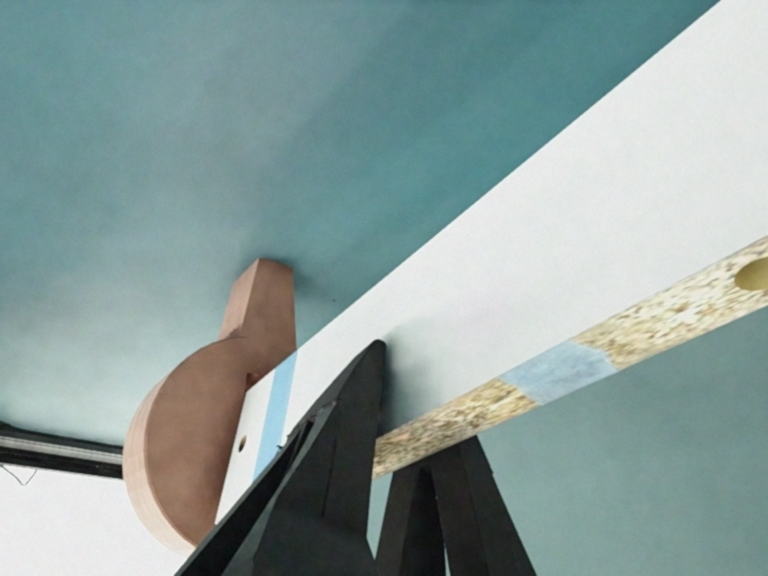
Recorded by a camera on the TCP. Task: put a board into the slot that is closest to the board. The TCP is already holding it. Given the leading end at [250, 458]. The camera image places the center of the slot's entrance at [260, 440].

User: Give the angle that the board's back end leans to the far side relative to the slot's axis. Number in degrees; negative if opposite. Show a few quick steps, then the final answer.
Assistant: Leading end at [250, 458]
50 mm back along its center line: [316, 415]
If it were straight, that would be at [311, 435]
The difference has a component of 11.9 px to the far side
At about 2.65 px/mm, that's 11.9 / 2.65 = 4.5 mm
Its back end leans asin(4.5 / 50) = 5° that way, so its leading end points to the near side
Final answer: +5

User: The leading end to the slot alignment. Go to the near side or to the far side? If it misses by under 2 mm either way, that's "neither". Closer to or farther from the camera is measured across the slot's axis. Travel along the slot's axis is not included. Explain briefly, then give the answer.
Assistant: Leading end at [250, 458], slot at [260, 440]
Gap along the axis ≈ 5.2 mm
Pushed straight in, it lands at [244, 460]
Its miss has a component of 20.9 px to the near side
Scale that way ≈ 2.36 px/mm
Offset = 20.9 / 2.36 = 8.9 mm
Final answer: far side

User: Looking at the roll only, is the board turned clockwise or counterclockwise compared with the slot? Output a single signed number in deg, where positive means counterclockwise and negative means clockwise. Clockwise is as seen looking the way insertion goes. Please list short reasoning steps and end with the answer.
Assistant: Across its leading end, its midline runs from [232, 452] to [267, 463]
Matched to the slot, that would run from [231, 456] to [268, 460]
So it's rolled about 10° clockwise
Final answer: -10

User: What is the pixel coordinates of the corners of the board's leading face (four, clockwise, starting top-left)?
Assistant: [246, 392], [279, 404], [254, 533], [215, 523]

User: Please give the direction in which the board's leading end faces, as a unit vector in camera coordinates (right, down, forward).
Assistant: [-0.60, 0.48, 0.64]
